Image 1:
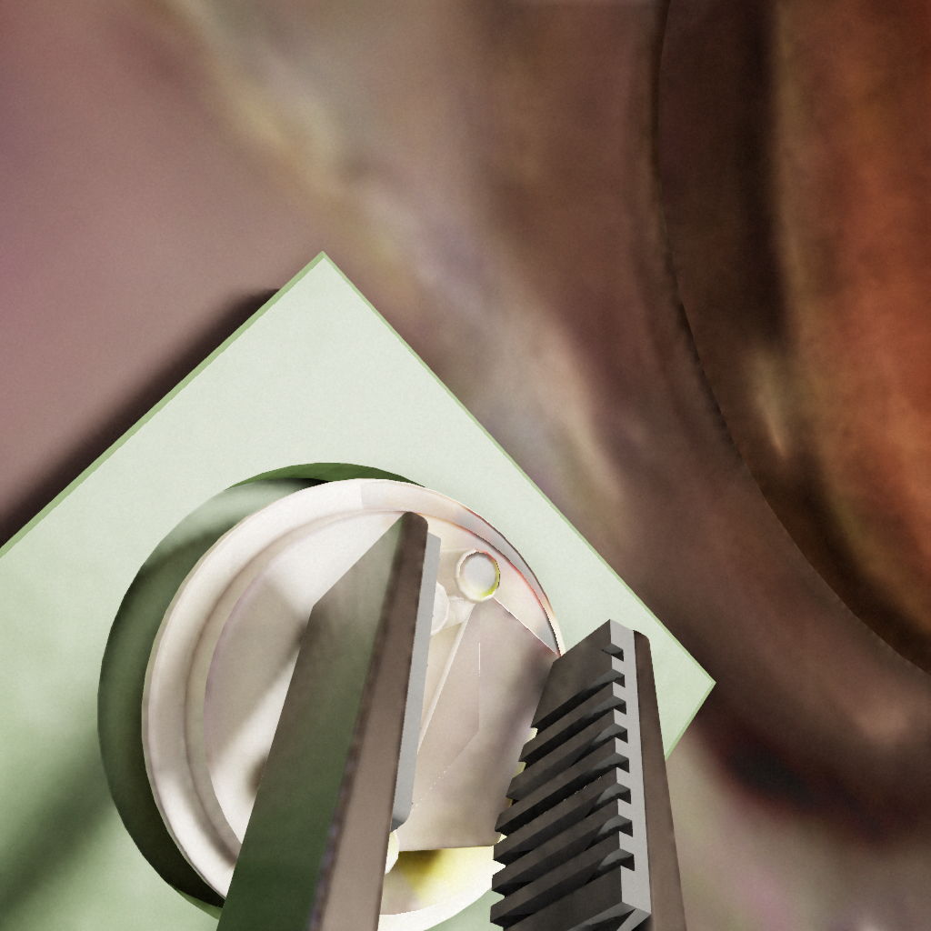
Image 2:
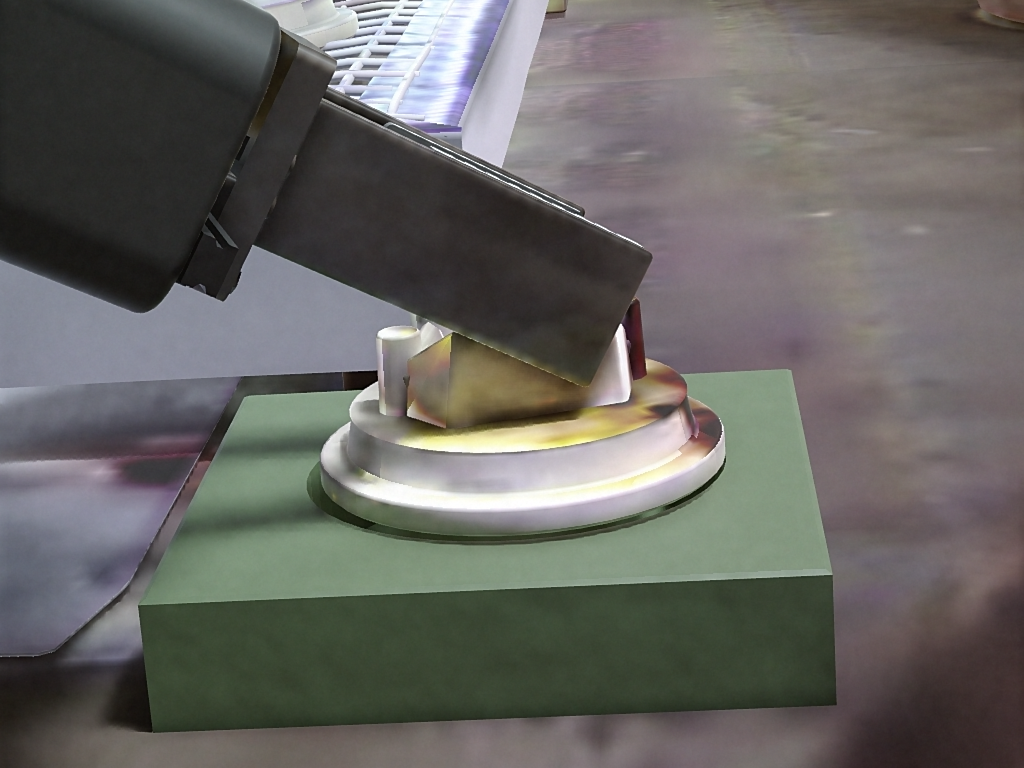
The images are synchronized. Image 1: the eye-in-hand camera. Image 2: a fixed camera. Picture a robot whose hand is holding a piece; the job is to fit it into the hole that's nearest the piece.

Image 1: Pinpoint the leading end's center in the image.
[367, 702]
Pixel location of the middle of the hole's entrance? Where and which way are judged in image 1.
[340, 693]
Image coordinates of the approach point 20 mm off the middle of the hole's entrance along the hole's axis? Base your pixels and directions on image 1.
[393, 698]
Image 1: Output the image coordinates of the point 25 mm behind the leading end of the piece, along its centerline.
[439, 712]
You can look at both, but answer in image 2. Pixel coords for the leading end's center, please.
[523, 465]
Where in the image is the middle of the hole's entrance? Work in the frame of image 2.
[515, 466]
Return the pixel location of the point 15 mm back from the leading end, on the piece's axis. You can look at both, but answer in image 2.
[516, 379]
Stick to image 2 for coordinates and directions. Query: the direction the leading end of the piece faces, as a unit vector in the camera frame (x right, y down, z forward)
[0.07, 0.95, 0.29]
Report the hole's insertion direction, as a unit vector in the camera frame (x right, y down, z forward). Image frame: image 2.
[0.07, 0.95, 0.29]
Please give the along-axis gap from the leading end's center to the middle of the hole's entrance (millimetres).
1.5 mm
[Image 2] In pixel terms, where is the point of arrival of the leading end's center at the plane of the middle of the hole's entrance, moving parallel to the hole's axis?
[523, 473]
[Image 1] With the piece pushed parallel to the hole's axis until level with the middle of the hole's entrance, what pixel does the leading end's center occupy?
[364, 701]
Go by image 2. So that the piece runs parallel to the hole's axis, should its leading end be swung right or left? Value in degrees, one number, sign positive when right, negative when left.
-0.3
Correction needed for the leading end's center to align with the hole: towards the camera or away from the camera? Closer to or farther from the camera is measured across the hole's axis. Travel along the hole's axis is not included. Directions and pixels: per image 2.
away
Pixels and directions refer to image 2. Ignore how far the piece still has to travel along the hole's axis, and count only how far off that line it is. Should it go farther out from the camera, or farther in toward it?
Farther out from the camera, 3.9 mm.
